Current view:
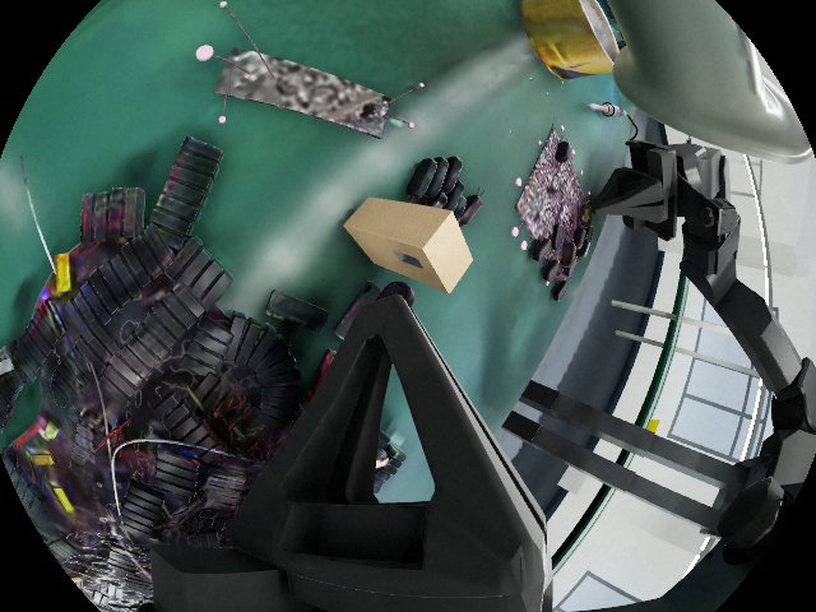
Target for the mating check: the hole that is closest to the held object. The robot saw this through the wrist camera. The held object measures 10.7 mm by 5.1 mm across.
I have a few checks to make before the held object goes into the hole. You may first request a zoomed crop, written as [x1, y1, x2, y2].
[350, 220, 480, 350]
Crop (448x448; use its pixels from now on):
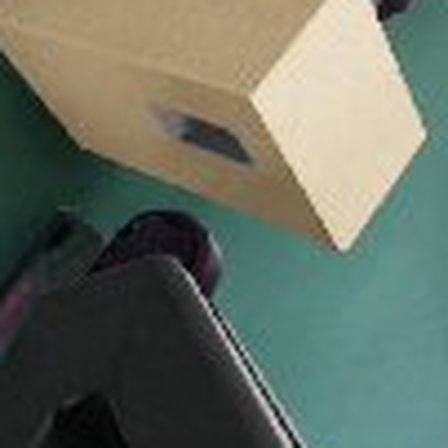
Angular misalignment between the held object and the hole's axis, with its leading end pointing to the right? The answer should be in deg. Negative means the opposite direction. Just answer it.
0
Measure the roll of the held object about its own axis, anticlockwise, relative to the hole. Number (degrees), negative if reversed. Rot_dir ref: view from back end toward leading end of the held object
-8
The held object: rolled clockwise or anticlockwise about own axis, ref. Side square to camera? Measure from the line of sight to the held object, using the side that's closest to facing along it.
Anticlockwise
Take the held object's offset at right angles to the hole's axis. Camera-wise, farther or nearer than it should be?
Nearer
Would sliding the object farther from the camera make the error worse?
No
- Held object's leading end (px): (192, 223)
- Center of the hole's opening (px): (201, 134)
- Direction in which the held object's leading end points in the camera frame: [0.58, -0.79, 0.21]
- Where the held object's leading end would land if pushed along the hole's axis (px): (244, 155)
